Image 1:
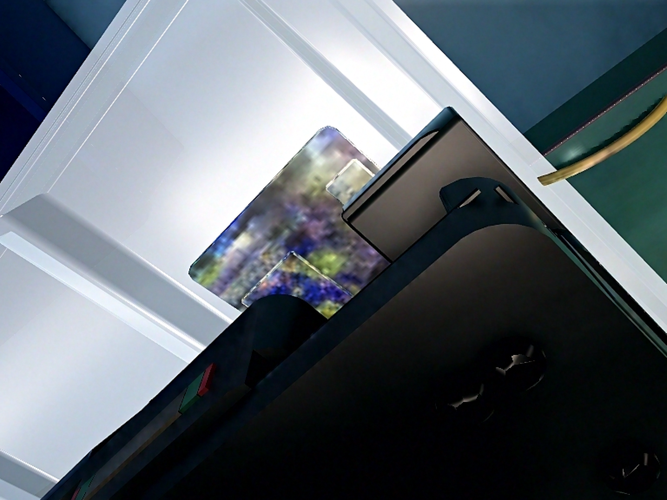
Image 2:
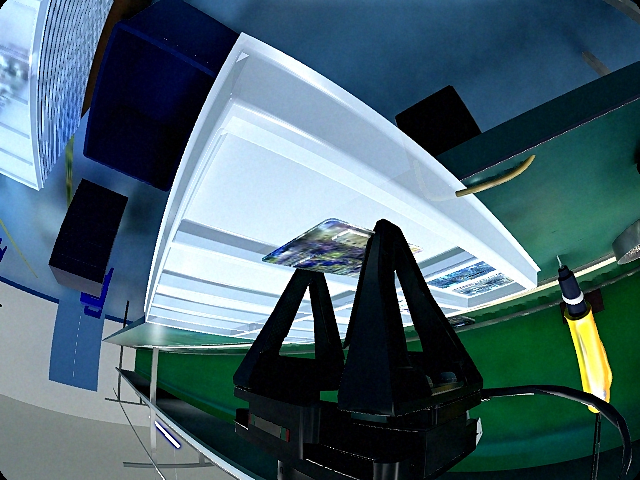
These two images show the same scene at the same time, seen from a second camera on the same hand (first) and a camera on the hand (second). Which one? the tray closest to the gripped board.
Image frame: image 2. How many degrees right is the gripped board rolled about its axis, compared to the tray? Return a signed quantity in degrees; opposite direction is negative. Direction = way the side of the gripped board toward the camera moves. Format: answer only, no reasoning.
1
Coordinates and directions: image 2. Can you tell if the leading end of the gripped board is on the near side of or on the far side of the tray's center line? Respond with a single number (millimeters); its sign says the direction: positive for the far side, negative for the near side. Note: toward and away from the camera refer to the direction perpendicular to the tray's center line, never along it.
-7.8
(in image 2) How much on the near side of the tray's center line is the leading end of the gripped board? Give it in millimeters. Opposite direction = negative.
7.8
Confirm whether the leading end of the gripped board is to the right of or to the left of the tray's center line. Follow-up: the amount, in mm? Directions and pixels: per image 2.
Left, 0.4 mm
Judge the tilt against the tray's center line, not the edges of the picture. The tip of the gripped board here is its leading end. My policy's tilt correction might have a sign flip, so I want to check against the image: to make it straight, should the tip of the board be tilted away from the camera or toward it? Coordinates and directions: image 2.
The tip should be tilted away from the camera.
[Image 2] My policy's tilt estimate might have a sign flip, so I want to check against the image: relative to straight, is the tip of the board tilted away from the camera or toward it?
The tip is tilted toward the camera.
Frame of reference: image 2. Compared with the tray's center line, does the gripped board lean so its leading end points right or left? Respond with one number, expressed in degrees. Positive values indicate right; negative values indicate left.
-1
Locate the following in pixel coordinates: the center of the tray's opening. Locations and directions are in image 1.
(343, 287)
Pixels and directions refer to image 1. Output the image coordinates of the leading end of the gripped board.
(343, 271)
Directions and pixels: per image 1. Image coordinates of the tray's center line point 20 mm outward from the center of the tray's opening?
(348, 325)
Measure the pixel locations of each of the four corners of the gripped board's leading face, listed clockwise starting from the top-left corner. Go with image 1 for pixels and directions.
(327, 119), (496, 271), (354, 385), (184, 272)
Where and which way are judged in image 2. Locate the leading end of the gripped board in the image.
(343, 254)
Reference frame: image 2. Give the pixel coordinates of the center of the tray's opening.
(344, 252)
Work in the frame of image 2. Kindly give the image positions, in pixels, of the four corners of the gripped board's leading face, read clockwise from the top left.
(259, 259), (330, 216), (425, 248), (350, 275)
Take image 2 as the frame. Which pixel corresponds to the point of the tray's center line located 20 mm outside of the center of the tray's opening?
(346, 287)
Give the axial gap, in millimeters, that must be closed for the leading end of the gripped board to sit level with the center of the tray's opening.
4.5 mm
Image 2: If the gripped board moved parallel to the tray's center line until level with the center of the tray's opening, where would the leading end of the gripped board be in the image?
(343, 246)
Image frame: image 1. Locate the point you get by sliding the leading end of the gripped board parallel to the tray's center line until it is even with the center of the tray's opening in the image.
(342, 264)
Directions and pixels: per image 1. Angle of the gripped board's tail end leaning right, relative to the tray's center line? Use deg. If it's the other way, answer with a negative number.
1
